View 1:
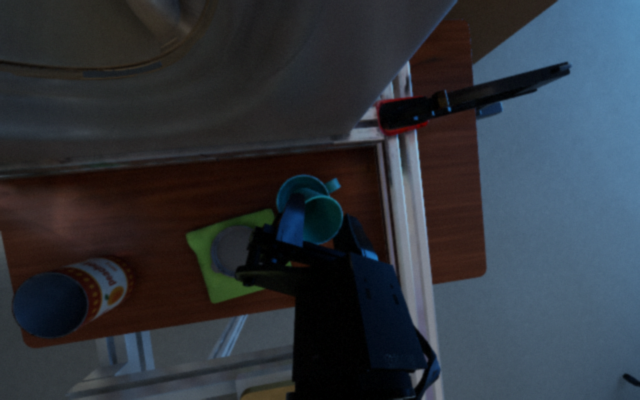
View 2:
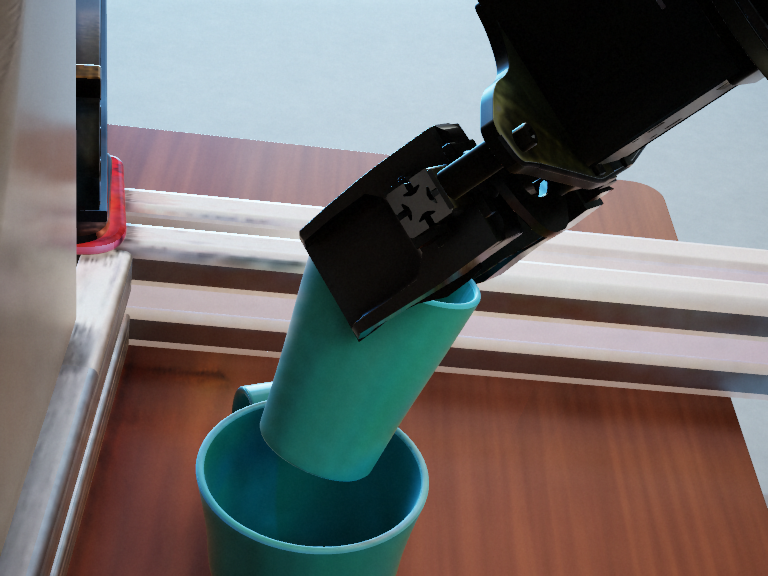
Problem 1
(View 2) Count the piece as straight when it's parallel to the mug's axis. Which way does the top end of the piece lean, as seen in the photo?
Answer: Right
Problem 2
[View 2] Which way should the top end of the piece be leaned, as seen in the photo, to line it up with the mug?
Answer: Left
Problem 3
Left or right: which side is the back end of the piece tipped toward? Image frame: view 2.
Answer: Right
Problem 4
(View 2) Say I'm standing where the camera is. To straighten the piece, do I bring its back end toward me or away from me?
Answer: Toward
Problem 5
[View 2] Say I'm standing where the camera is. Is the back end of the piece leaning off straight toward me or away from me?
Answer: Away
